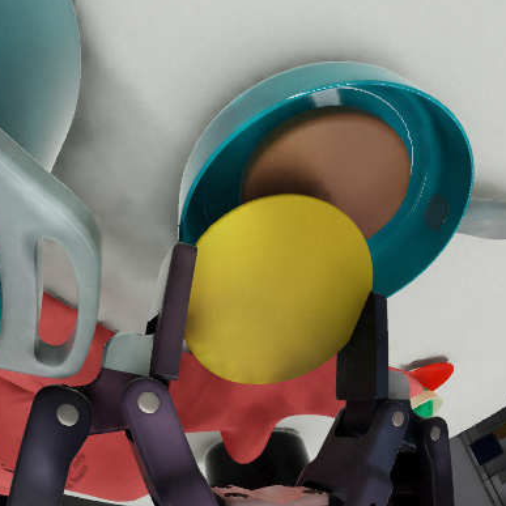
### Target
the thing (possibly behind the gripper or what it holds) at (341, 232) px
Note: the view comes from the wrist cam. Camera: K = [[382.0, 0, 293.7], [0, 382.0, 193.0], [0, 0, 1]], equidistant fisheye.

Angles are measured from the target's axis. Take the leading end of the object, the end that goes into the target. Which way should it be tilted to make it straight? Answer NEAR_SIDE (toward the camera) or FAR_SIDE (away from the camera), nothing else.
NEAR_SIDE

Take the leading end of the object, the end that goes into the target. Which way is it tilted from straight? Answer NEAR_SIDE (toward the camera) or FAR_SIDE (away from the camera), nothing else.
FAR_SIDE

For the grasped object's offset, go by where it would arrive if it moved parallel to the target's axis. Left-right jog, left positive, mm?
-27 mm

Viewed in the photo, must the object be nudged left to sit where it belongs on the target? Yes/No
No

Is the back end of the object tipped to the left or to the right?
right

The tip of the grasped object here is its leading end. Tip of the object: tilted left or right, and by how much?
Left by 15°

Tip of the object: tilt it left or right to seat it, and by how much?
Right by 15°
